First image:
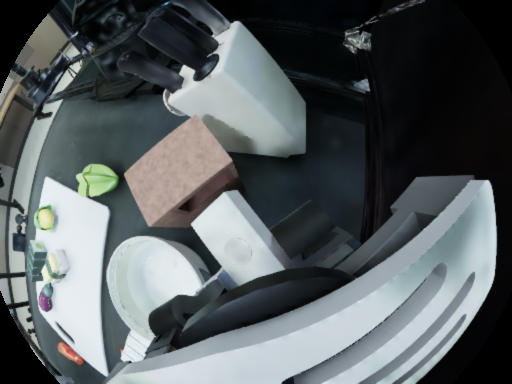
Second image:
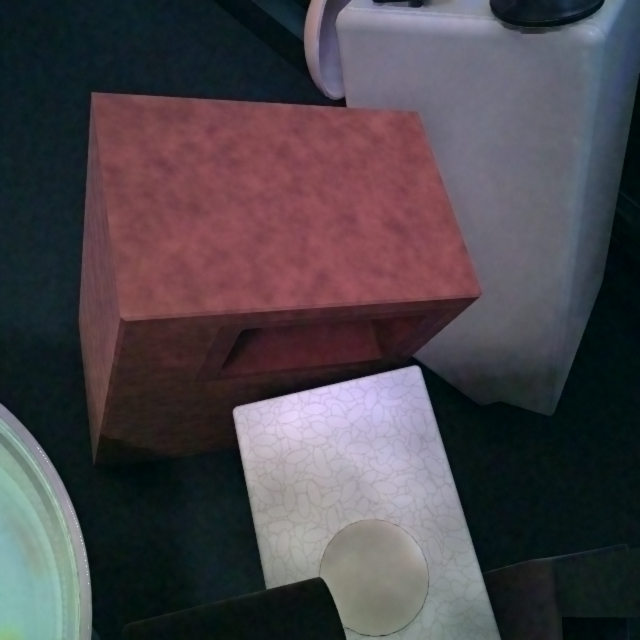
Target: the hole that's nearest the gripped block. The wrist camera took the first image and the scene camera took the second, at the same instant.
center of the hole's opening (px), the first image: (205, 194)
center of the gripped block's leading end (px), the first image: (213, 206)
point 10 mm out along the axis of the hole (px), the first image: (212, 204)
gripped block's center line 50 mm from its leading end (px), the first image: (255, 260)
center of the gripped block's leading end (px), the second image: (326, 397)
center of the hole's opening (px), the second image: (320, 346)
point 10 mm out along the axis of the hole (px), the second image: (331, 389)
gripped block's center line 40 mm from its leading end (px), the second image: (374, 595)
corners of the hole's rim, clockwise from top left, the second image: (242, 329), (428, 314), (381, 358), (216, 376)
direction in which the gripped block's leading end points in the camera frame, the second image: [-0.23, -0.91, 0.34]
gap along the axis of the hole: 11.0 mm
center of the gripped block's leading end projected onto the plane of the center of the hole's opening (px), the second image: (315, 350)
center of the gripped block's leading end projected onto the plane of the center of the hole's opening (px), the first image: (205, 195)
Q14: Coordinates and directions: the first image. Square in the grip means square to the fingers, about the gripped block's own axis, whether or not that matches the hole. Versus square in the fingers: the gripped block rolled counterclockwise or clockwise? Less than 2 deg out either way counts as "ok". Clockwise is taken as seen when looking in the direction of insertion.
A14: counterclockwise
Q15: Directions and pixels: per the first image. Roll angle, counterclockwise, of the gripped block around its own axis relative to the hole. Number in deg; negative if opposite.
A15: 21
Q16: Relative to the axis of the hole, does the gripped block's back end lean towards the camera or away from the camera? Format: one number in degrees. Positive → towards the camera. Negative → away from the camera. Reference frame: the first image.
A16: -1
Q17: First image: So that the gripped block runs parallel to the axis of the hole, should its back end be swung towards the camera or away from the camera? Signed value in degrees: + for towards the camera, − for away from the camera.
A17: 1
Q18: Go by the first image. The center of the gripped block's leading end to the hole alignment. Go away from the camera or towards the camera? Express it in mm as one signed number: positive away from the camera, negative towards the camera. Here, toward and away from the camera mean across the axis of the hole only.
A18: -2.3
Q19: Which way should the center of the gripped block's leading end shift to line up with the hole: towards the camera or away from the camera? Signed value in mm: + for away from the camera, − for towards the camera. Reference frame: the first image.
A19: -2.3
